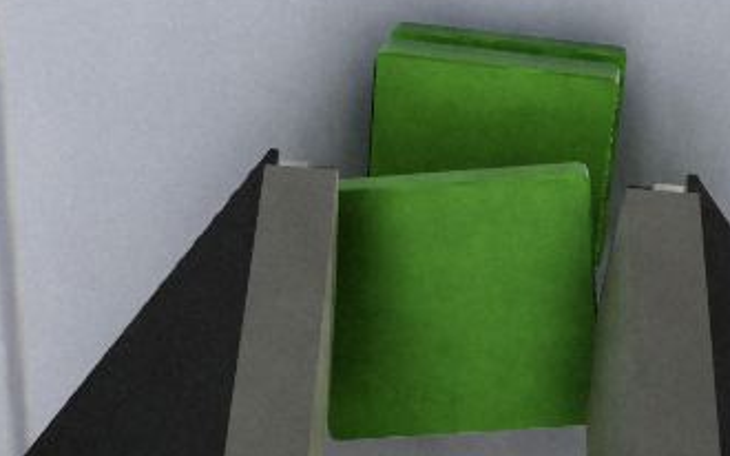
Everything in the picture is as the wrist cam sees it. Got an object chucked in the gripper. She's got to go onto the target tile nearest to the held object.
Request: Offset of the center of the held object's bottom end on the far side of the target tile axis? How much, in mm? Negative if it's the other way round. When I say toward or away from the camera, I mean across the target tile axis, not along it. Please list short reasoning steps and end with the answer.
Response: Leading end at (454,298), target tile at (485,178)
Gap along the axis ≈ 28.2 mm
Pushed straight on, it lands at (489,180)
Its miss has a component of 1.4 px away from the camera
Scale that way ≈ 8.54 px/mm
Offset = 1.4 / 8.54 = 0.2 mm
=> 0.2
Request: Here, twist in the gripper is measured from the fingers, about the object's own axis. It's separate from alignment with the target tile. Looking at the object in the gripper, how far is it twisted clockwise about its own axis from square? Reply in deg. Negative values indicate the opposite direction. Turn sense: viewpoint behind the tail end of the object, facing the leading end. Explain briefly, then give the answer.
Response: Across its leading end, its midline runs from (316,307) to (594,288)
Square in the fingers, that would run from (315,288) to (594,308)
So it's rolled about 9° counterclockwise
=> -9
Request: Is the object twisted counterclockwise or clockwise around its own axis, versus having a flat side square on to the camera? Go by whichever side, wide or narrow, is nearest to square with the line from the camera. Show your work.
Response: Across its leading end, its midline runs from (316,307) to (594,288)
Square to the camera, that would run from (315,297) to (594,298)
So it's rolled about 5° counterclockwise
=> counterclockwise
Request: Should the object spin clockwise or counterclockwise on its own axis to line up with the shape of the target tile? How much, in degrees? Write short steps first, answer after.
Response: Across its leading end, its midline runs from (316,307) to (594,288)
Matched to the target tile, that would run from (315,288) to (594,308)
So it's rolled about 9° counterclockwise
=> clockwise, 9°
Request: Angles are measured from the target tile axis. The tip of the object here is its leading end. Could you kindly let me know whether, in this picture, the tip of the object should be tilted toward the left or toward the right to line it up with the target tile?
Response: The tip should be tilted toward the right.
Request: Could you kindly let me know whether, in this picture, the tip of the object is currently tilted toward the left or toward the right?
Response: The tip is tilted toward the left.
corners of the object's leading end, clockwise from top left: (300,181), (587,159), (601,409), (331,426)
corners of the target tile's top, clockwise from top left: (373,50), (619,78), (592,301), (359,270)
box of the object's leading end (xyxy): [300, 159, 601, 426]
